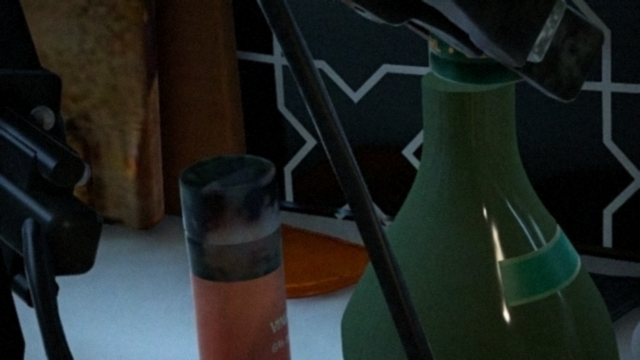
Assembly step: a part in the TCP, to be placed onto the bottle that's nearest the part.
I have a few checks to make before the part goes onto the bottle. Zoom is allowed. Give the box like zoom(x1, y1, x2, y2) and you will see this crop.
zoom(360, 0, 610, 250)
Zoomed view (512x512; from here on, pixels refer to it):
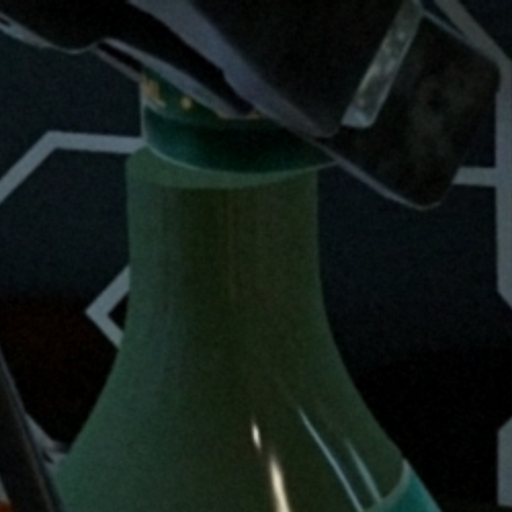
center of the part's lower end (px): (261, 140)
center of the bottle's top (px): (220, 160)
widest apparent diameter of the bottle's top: 191 px
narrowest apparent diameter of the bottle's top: 56 px
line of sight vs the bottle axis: 72.9 deg
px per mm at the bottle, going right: 7.6
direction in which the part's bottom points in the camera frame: [0.06, 0.93, 0.37]
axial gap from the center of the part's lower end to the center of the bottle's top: 2 mm
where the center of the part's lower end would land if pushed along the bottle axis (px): (261, 156)
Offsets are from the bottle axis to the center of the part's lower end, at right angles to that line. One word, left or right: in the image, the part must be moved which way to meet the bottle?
left
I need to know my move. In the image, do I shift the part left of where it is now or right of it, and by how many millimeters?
Left of it, 5 mm
